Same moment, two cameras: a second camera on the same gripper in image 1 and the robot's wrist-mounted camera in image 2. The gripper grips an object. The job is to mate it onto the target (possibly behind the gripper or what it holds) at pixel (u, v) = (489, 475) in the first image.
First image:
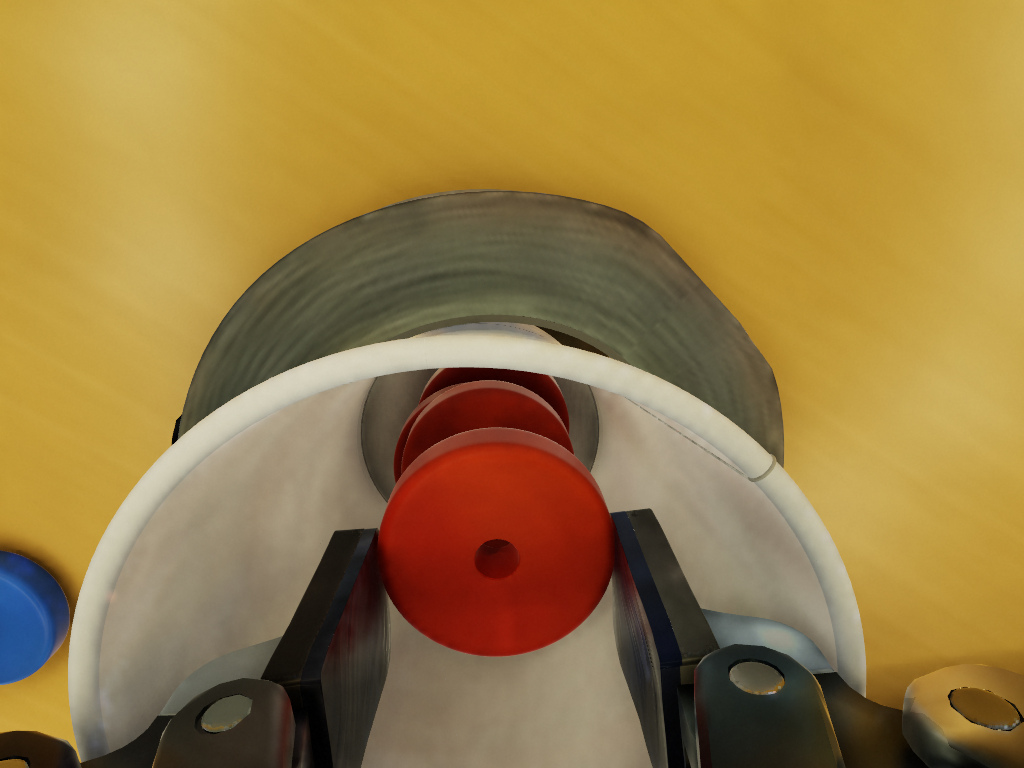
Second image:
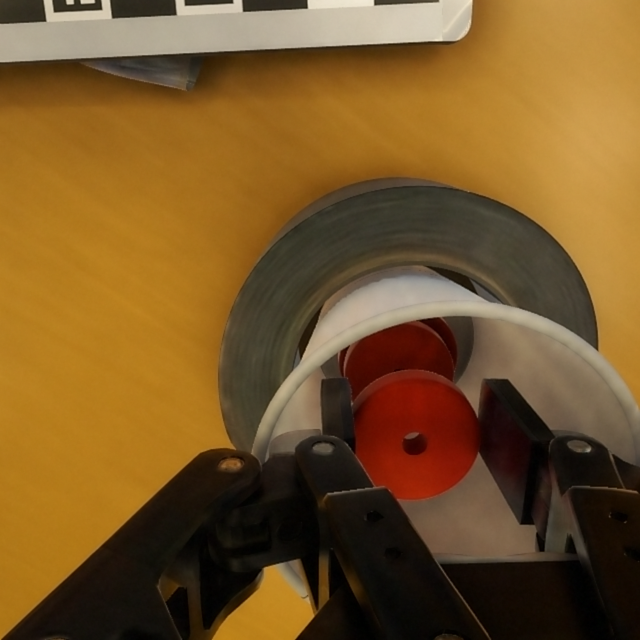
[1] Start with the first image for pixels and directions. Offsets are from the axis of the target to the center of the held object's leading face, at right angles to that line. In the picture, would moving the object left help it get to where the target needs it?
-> Yes

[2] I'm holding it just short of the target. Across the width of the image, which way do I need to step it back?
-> To the left.

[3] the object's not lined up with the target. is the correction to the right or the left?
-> to the left

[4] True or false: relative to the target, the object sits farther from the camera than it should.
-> False

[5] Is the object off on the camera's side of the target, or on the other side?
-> the camera's side

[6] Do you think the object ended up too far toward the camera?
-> Yes
